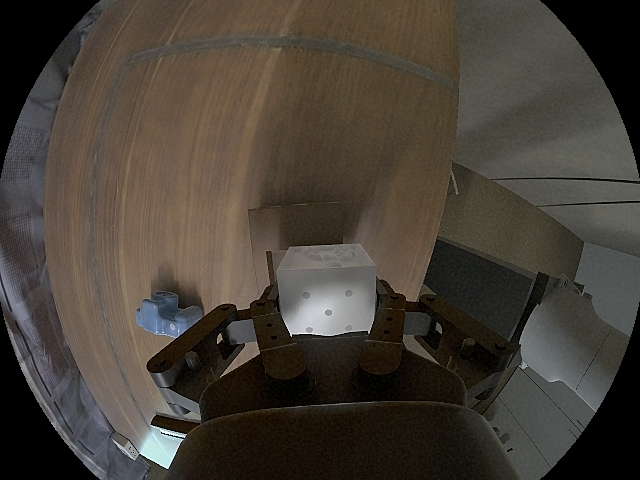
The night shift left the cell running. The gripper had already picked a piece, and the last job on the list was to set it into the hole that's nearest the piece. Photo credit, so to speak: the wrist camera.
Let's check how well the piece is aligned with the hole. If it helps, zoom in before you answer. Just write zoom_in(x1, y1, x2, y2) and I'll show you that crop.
zoom_in(230, 150, 430, 350)
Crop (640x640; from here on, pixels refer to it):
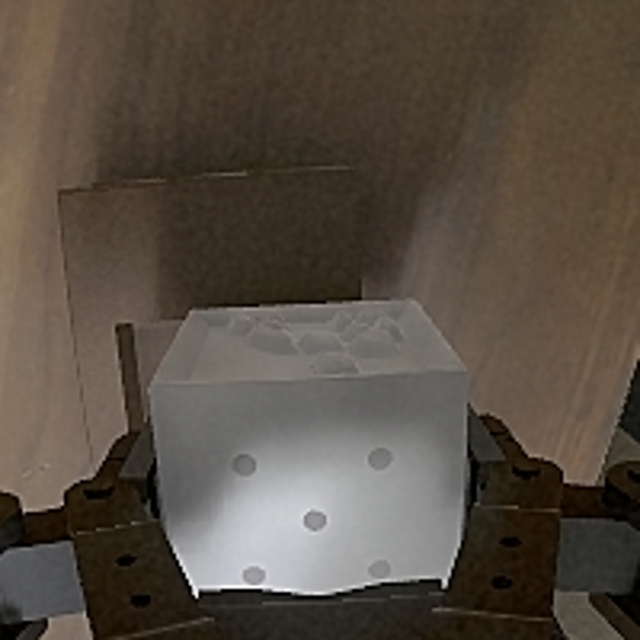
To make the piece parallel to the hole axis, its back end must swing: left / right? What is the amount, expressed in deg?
0.2° right
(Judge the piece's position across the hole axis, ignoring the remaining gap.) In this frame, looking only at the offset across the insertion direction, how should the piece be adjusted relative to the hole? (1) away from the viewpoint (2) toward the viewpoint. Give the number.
1
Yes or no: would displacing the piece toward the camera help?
No
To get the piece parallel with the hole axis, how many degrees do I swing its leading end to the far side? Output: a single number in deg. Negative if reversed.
1.4
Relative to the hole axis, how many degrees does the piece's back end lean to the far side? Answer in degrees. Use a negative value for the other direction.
1.4
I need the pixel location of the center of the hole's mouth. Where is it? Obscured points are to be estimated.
[223, 415]
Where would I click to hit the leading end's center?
[307, 410]
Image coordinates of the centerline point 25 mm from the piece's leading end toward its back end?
[310, 454]
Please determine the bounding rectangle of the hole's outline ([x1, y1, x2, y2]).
[114, 312, 328, 506]
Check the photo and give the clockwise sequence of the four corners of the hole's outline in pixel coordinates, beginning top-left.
[114, 324], [318, 312], [328, 498], [139, 506]
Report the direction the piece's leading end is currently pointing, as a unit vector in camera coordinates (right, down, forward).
[0.00, -0.21, 0.98]
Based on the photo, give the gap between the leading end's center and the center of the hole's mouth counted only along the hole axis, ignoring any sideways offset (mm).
19.8
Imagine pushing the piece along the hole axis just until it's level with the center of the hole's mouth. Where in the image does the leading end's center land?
[305, 384]
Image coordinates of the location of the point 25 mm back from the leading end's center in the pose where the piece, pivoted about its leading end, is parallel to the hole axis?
[311, 452]
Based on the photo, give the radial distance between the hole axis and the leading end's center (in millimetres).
23.9
